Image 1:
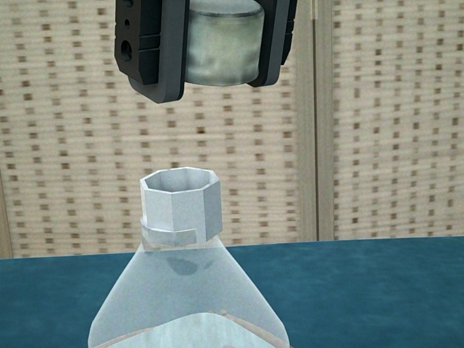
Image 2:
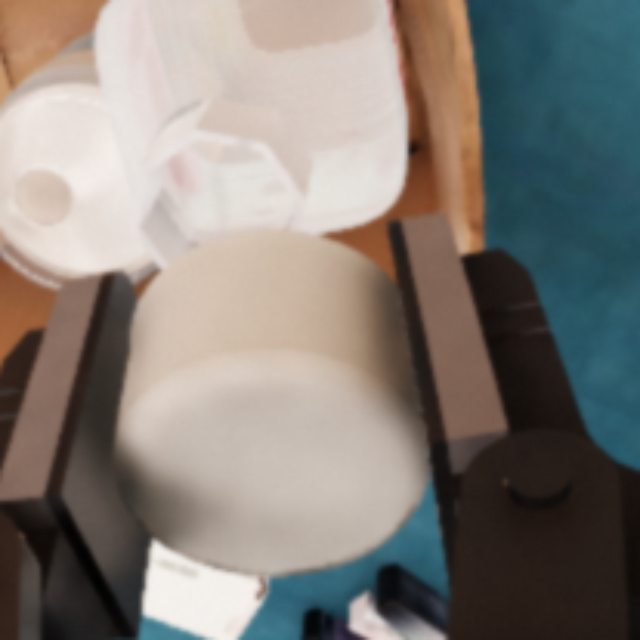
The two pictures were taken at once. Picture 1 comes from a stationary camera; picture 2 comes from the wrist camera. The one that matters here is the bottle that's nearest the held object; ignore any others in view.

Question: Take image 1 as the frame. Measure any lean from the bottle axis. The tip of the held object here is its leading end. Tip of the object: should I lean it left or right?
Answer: Right.

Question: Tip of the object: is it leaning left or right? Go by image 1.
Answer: Left.

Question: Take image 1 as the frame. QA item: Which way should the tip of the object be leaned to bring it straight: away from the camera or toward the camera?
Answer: The tip should be leaned 7.4° toward the camera.

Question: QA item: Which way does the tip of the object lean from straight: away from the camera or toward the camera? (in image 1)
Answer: The tip leans 7.4° away from the camera.

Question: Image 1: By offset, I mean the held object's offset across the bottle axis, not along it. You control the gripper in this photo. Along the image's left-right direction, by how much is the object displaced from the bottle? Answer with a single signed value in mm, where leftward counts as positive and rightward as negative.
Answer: -11 mm

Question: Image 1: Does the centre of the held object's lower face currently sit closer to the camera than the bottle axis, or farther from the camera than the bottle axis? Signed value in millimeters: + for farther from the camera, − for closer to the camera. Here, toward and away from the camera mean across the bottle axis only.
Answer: 3

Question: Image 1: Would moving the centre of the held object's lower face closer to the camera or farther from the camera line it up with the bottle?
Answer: Closer
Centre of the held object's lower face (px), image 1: (207, 68)
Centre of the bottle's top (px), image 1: (179, 179)
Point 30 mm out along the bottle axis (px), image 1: (172, 89)
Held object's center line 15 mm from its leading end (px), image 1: (211, 21)
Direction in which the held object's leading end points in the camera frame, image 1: [-0.10, 0.89, 0.44]
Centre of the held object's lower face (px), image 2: (272, 348)
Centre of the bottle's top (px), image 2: (216, 216)
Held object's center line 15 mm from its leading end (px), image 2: (271, 442)
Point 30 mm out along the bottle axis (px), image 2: (179, 312)
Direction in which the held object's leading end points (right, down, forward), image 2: [0.04, -0.60, 0.80]
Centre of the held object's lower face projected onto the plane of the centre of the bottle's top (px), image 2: (296, 226)
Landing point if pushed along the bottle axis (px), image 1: (213, 174)

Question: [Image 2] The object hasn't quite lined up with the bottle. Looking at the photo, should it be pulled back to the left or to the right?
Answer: It should be pulled back to the left.

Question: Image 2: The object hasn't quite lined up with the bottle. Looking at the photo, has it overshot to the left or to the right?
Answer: It has overshot to the right.
